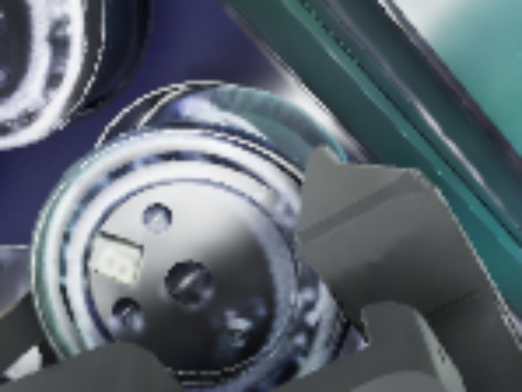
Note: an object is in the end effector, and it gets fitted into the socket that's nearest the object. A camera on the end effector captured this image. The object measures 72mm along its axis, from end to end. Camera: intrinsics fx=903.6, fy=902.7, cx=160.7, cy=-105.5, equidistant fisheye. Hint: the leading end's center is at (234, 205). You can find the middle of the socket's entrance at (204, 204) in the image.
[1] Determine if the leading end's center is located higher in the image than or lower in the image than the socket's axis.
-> higher

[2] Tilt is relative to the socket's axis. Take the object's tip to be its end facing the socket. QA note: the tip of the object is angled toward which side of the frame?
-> Left
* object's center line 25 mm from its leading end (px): (220, 228)
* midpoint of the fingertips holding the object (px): (189, 240)
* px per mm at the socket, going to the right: 3.3

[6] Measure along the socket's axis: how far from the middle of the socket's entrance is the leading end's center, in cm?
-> Can't tell exactly from this far: roughly 0 to 1.9 cm. A closer look would settle it.
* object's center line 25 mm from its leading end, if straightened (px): (217, 229)
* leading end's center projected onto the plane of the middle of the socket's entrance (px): (238, 199)
